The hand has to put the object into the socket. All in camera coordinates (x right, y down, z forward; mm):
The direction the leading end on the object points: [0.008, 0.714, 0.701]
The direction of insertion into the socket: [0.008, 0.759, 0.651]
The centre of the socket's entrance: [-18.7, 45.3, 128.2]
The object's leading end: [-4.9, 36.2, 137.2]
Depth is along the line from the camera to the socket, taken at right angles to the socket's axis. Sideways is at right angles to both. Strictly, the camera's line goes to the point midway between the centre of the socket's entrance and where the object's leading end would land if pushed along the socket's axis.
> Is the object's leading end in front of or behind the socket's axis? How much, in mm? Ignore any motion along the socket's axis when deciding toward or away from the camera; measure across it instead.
10.2 mm behind
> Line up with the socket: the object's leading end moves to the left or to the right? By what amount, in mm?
15.8 mm left
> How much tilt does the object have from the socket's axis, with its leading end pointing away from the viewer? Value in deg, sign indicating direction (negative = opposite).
3.8
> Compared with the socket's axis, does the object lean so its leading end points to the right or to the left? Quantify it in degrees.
0.6° right
